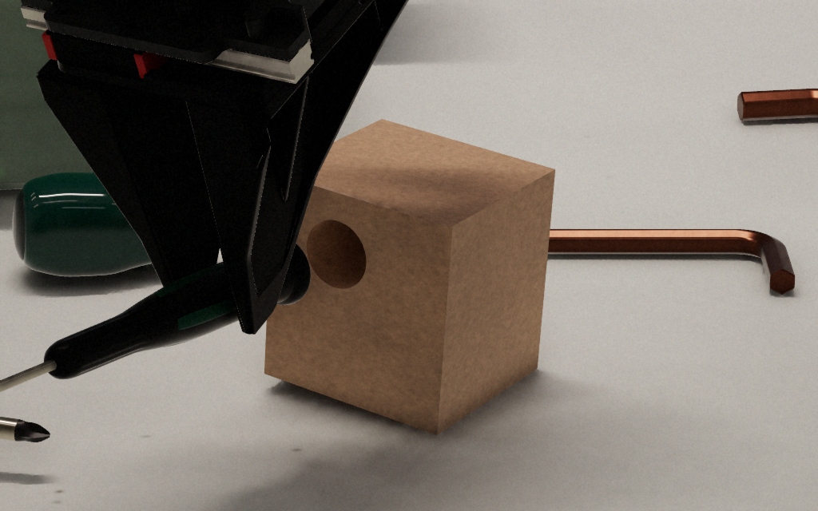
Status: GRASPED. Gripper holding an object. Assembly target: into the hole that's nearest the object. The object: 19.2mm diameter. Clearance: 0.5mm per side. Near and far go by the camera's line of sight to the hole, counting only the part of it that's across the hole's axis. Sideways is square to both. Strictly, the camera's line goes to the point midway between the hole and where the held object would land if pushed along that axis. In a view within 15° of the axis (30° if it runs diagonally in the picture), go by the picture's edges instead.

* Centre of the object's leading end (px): (284, 268)
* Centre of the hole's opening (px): (336, 254)
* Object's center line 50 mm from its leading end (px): (173, 314)
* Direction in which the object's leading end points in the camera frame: [0.53, -0.23, 0.81]
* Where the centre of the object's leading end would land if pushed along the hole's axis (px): (341, 238)
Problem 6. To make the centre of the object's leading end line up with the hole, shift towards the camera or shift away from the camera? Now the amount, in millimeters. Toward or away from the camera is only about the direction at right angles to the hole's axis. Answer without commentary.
Away, 4.6 mm
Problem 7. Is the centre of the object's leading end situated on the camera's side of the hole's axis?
Yes
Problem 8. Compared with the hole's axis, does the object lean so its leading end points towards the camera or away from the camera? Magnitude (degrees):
Away, 3°
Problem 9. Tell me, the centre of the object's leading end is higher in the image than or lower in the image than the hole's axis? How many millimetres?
Higher, 3.2 mm
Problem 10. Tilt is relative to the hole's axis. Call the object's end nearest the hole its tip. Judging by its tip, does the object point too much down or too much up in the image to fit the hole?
down
